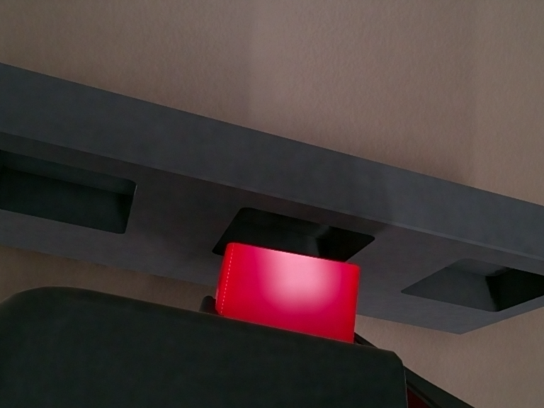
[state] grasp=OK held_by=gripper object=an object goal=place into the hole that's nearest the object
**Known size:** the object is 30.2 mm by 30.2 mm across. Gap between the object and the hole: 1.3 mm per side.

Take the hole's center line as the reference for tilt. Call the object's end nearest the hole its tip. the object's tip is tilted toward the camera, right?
yes
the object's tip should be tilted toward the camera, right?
no
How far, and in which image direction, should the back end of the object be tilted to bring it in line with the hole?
2° to the right
